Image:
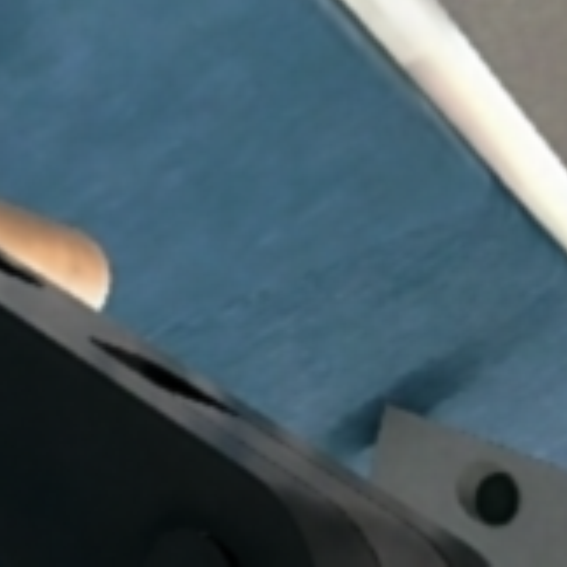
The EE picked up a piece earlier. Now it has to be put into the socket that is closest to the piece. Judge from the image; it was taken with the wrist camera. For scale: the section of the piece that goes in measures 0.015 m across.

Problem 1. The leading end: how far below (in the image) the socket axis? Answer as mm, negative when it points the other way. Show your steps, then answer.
Leading end at (81, 282), socket at (487, 493)
Gap along the axis ≈ 237.5 mm
Pushed straight in, it lands at (480, 511)
Its miss has a component of 18.1 px toward the bottom of the picture
Scale that way ≈ 4.4 px/mm
Offset = 18.1 / 4.4 = 4.1 mm
So: 4.1
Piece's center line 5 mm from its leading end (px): (63, 275)
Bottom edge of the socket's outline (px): (497, 527)
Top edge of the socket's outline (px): (478, 460)
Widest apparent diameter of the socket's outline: 72 px
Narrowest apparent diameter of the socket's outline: 59 px
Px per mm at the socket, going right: 4.0
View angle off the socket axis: 15 degrees
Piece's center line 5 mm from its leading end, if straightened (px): (67, 274)
